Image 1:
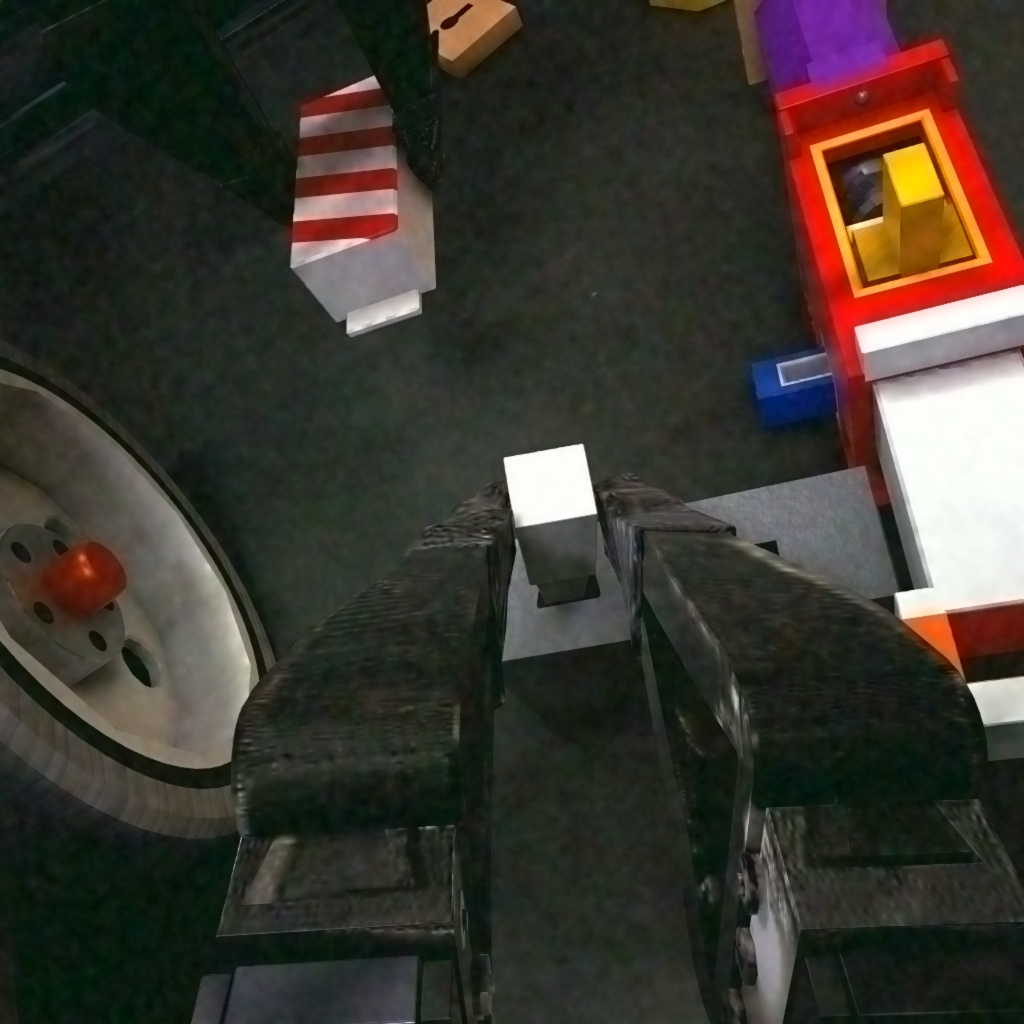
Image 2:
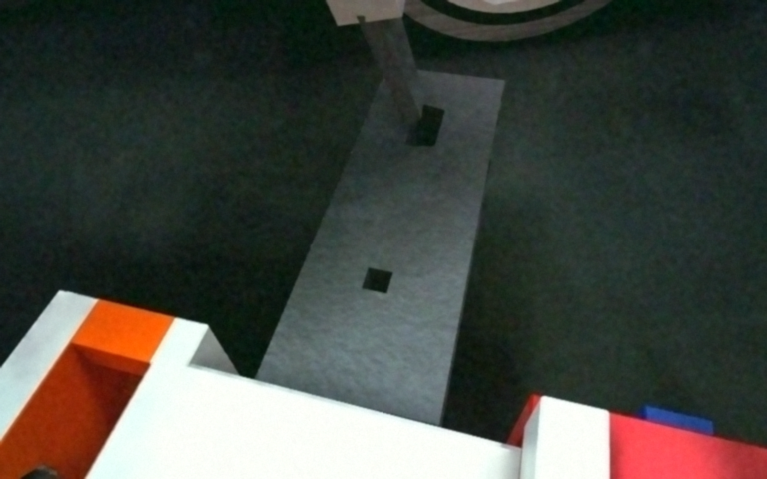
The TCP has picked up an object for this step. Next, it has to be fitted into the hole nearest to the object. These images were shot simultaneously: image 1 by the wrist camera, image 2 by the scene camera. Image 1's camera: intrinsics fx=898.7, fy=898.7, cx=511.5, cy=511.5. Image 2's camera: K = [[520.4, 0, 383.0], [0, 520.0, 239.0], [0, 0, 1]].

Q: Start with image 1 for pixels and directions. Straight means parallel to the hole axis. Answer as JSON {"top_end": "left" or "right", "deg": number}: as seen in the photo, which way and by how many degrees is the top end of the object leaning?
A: {"top_end": "right", "deg": 16}

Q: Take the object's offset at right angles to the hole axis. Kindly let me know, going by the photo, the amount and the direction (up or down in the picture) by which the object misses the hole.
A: Down, 3 mm

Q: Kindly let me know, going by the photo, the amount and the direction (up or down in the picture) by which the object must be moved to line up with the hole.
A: Up, 3 mm

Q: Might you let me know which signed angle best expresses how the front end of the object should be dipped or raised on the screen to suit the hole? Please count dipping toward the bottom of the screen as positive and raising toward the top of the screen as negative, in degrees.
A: +11°

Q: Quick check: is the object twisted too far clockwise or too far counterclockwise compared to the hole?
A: counterclockwise

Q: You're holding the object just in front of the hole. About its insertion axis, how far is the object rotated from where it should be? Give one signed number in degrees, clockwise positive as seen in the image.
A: -5°

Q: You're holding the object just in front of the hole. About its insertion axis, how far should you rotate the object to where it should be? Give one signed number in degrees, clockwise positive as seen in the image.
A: +5°

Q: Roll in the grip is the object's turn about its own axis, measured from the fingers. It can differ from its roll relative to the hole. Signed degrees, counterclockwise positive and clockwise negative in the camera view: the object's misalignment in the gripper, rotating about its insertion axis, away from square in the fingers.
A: 6°

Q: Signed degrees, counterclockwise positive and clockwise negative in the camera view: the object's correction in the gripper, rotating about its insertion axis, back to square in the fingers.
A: -6°

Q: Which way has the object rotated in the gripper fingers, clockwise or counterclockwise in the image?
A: Counterclockwise
